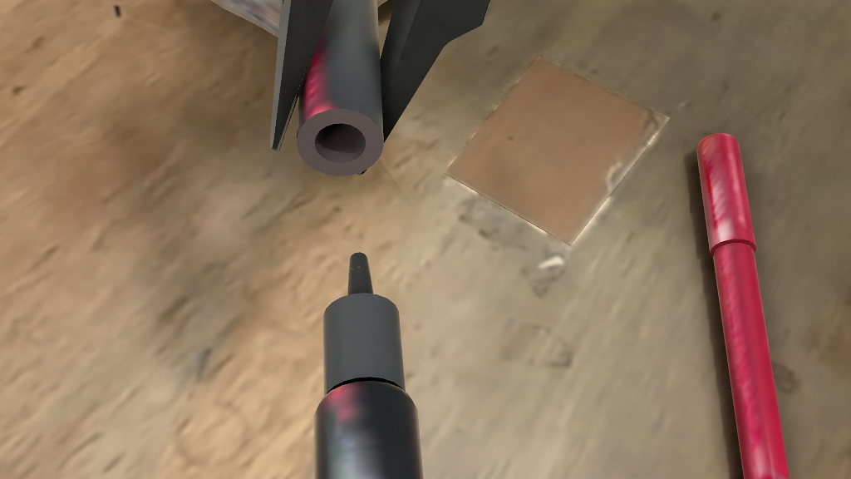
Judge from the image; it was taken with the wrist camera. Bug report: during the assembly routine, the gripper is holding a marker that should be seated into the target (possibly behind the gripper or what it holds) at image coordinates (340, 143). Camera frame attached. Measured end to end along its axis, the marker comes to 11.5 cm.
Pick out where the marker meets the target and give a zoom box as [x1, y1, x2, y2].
[170, 50, 580, 460]
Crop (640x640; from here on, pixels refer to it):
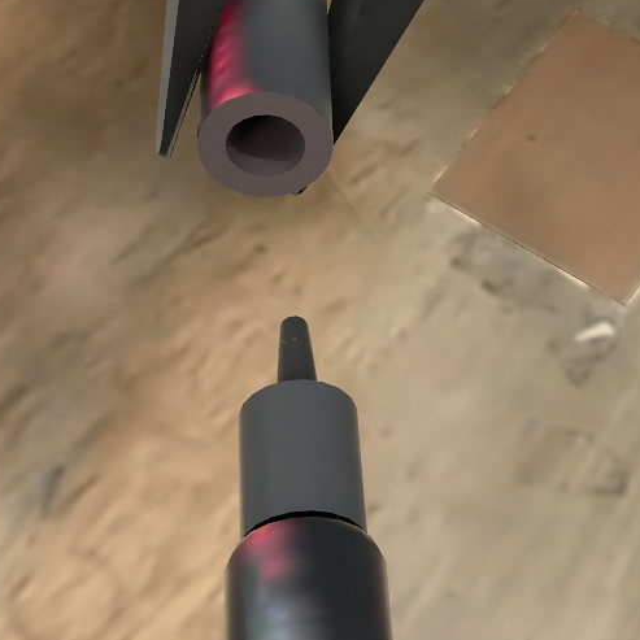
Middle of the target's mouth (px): [265, 146]
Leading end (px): [293, 323]
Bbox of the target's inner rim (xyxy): [225, 114, 305, 176]
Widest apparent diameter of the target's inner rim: 80 px
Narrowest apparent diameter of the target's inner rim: 61 px
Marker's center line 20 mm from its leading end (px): [301, 480]
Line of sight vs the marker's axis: 48.2 degrees
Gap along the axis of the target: 2.34 cm
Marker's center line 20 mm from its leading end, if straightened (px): [295, 477]
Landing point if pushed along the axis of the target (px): [292, 176]
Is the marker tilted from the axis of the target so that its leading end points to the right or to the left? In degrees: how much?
1.5 degrees left
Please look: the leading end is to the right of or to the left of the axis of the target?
Right
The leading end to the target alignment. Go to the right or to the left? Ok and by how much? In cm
0.30 cm left
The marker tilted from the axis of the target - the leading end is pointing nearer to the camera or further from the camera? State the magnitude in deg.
1.4 degrees nearer
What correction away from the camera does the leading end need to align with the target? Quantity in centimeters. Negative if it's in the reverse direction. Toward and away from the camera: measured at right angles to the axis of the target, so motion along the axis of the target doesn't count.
-0.45
